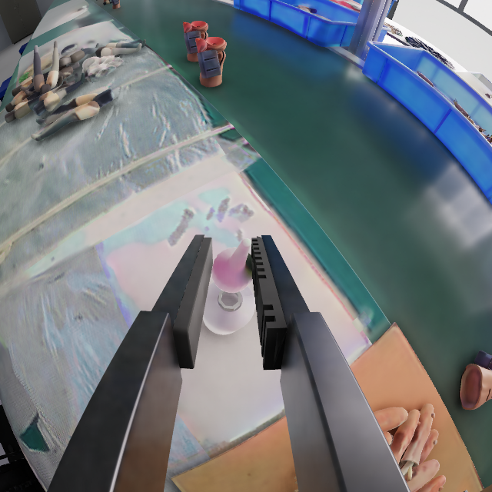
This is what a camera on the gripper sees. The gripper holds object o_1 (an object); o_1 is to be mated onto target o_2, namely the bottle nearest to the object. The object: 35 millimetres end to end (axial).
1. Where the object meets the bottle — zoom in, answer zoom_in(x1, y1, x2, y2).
zoom_in(180, 210, 290, 320)
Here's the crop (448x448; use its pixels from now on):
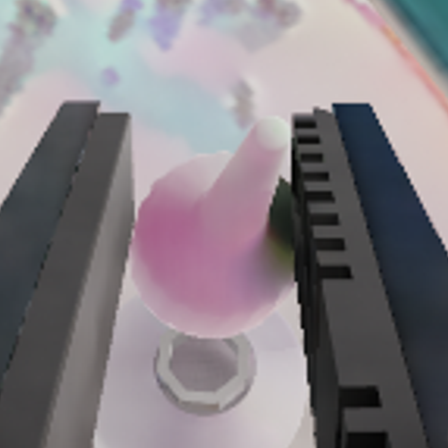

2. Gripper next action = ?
Tilt the object's upper end 6° to the left and 2° toward the top of the picture, pivoting on its leading end. Shift the object 0.7 mm to the left and 2.6 mm toward the bottom of the picture. Then slide it straight on.
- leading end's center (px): (209, 259)
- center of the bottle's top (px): (203, 358)
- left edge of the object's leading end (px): (126, 255)
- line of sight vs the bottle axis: 12°
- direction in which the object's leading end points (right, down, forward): [-0.17, 0.36, 0.92]

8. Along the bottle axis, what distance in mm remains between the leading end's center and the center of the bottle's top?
Hard to tell when looking along the axis: roughly 23 to 38 mm. A side view would help.
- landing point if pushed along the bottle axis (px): (209, 339)
